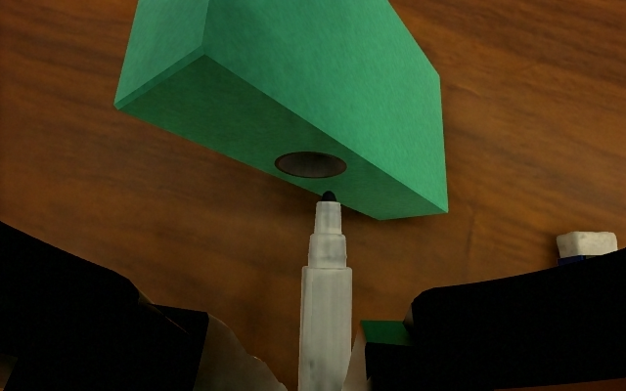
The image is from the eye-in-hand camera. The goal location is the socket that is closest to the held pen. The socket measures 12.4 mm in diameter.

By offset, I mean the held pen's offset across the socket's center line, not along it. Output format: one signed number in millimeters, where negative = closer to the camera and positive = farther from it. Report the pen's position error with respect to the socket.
3.3
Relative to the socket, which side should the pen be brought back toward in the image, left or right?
Left
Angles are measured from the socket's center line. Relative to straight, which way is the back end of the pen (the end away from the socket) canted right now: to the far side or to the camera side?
Far side
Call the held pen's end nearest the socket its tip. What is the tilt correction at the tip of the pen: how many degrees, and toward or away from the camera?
8° away from the camera
